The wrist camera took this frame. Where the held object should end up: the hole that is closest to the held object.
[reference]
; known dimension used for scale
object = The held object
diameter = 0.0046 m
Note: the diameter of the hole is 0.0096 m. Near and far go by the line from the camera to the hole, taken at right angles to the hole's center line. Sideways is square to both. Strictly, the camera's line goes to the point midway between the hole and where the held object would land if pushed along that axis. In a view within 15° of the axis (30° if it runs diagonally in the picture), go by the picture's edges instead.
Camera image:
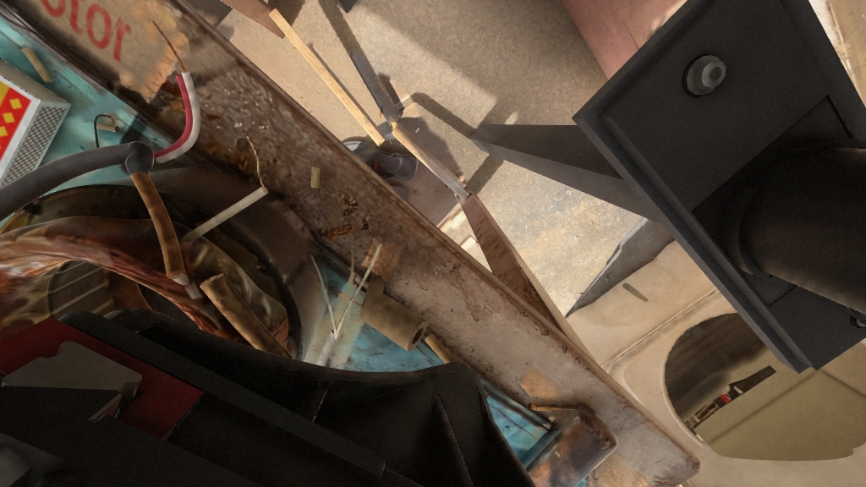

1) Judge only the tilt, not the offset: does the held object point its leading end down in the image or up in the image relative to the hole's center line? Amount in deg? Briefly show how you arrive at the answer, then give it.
Leading end at [428, 337]
10 mm back along its center line: [443, 353]
If it were straight, that would be at [446, 349]
The difference has a component of 5.7 px down in the image
At about 2.28 px/mm, that's 5.7 / 2.28 = 2.5 mm
Its rear end leans asin(2.5 / 10) = 14° that way, so its leading end points up in the image
Answer: Up, 14°
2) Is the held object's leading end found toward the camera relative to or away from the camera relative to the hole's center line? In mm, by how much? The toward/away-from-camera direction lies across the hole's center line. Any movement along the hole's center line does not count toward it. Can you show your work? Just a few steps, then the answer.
Leading end at [428, 337], hole at [417, 335]
Gap along the axis ≈ 7.1 mm
Pushed straight in, it lands at [416, 329]
Its miss has a component of 4.7 px toward the camera
Scale that way ≈ 0.58 px/mm
Offset = 4.7 / 0.58 = 8.1 mm
Answer: Toward, 8.1 mm
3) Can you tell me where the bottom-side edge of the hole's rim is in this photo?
[412, 344]
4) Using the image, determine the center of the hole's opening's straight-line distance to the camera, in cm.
17.1 cm
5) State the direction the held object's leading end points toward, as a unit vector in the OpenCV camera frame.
[-0.66, -0.61, 0.43]
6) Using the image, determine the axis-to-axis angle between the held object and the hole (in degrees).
15°
